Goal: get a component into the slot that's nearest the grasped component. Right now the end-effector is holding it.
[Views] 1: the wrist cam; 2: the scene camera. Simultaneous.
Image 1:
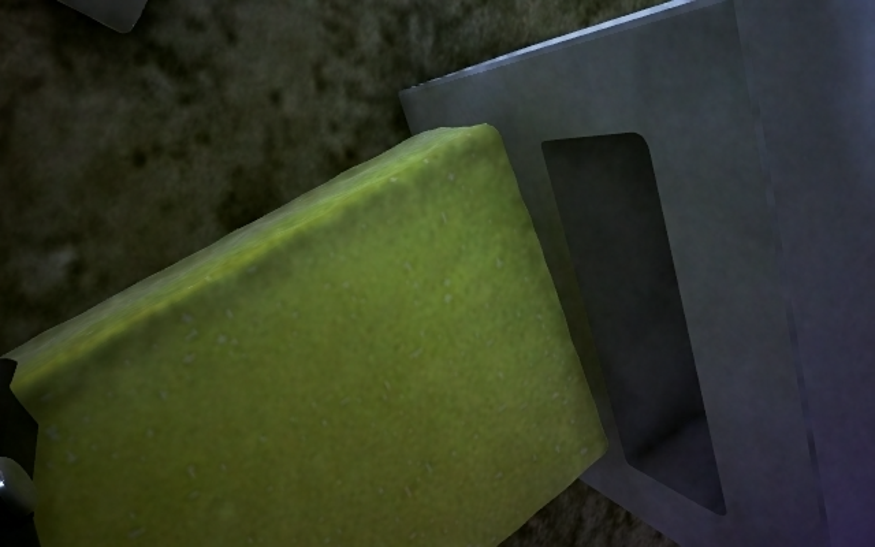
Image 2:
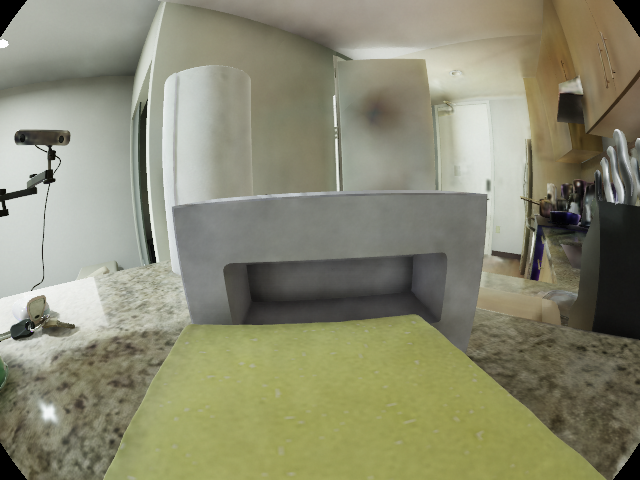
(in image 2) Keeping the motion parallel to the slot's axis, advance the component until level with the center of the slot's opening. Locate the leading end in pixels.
[305, 330]
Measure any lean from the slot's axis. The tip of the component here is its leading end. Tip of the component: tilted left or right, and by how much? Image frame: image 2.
Left by 7°
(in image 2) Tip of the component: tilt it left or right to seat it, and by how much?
Right by 7°
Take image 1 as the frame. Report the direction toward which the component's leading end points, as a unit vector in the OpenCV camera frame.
[0.79, -0.51, 0.34]
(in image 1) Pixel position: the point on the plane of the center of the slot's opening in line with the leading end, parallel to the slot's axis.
[581, 262]
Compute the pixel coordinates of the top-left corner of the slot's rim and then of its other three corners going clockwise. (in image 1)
[539, 140], [645, 131], [731, 523], [626, 463]
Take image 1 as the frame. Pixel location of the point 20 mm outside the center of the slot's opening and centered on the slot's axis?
[550, 378]
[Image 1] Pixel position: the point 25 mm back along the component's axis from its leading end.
[422, 363]
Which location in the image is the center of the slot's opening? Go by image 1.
[634, 329]
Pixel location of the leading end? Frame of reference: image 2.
[306, 352]
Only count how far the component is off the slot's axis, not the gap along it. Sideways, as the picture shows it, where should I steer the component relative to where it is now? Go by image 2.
Further right
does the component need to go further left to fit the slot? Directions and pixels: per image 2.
no
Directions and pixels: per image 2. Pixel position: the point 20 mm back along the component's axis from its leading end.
[316, 399]
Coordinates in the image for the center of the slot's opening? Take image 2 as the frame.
[341, 298]
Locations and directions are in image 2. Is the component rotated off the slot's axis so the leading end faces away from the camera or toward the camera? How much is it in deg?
away, 1°
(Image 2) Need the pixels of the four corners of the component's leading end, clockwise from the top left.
[185, 321], [415, 309], [406, 365], [199, 381]
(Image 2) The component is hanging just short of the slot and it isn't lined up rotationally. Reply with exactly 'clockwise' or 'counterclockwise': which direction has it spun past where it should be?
clockwise
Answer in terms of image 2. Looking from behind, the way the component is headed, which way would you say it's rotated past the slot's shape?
Clockwise.
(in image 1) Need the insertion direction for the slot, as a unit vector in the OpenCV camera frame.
[0.84, -0.40, 0.36]
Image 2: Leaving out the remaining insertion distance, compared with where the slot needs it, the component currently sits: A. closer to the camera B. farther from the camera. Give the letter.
B
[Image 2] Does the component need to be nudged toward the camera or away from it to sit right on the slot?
Toward it
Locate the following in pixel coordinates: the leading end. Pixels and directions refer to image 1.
[528, 289]
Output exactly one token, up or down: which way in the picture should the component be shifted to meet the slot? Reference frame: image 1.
down
